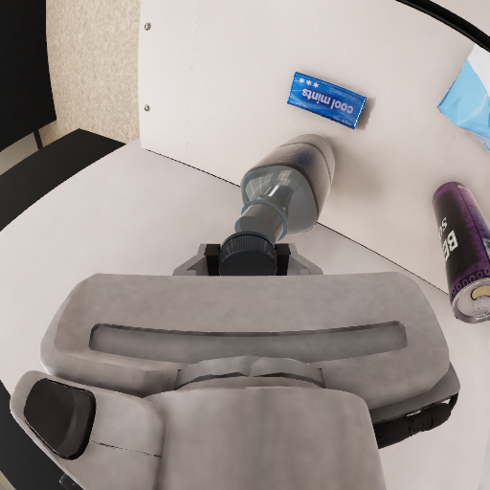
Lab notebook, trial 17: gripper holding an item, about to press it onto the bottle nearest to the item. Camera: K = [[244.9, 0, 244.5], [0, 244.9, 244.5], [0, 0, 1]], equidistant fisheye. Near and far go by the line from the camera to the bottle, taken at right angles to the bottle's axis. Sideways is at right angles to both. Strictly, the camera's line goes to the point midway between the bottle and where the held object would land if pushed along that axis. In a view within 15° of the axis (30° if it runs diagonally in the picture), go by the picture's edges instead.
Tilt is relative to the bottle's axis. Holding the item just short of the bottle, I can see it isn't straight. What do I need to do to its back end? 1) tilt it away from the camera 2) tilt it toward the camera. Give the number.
1
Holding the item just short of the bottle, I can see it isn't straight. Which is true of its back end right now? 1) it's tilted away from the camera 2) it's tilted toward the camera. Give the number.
2
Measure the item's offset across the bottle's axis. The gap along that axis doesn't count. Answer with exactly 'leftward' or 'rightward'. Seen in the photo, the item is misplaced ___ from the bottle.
rightward
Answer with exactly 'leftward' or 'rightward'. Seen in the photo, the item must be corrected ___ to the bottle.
leftward
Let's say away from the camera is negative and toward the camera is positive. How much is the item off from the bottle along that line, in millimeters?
-7 mm
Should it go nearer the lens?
Yes
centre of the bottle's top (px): (254, 234)
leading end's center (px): (247, 253)
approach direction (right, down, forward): [0.45, -0.62, 0.64]
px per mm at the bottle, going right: 1.4
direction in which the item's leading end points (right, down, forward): [0.00, -0.63, 0.77]
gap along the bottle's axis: 12 mm
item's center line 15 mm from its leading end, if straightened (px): (237, 267)
